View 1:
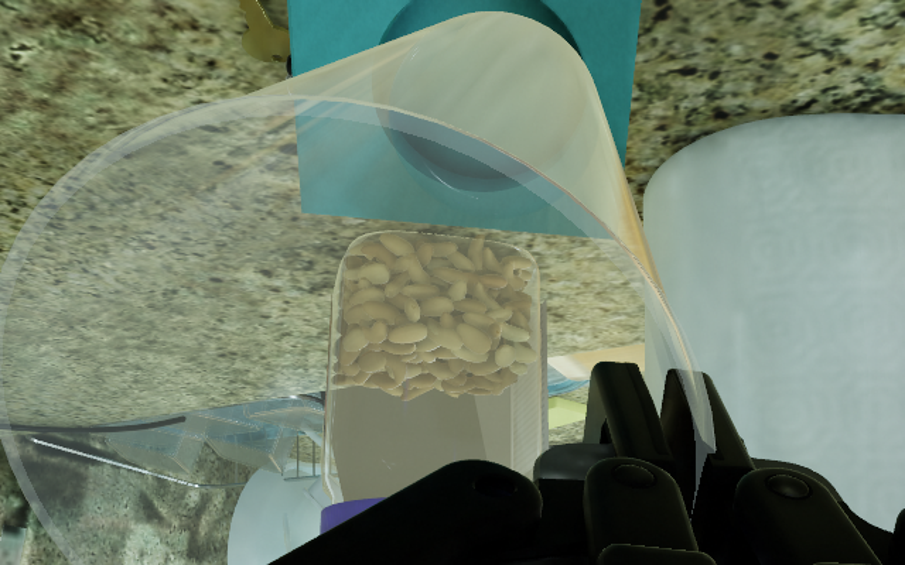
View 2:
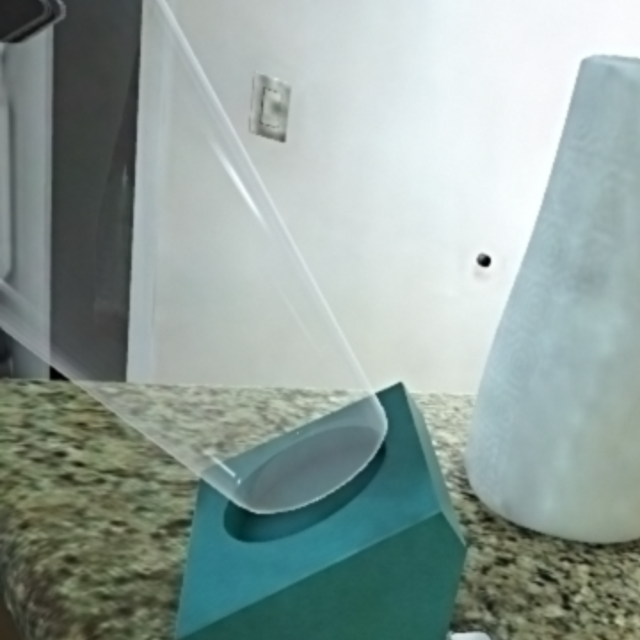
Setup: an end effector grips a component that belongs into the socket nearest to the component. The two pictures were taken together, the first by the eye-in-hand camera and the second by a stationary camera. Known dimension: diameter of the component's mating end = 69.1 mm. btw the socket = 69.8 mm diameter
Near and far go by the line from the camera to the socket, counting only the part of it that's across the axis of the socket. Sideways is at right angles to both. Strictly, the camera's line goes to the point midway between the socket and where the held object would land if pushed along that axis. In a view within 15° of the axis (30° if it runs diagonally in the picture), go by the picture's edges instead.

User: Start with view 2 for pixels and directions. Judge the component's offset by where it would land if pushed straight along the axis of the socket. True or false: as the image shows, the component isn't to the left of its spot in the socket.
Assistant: True
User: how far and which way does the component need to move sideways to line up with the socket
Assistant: 8 mm left
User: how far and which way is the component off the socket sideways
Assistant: 8 mm right
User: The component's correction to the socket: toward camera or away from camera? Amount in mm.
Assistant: Toward camera, 4 mm.
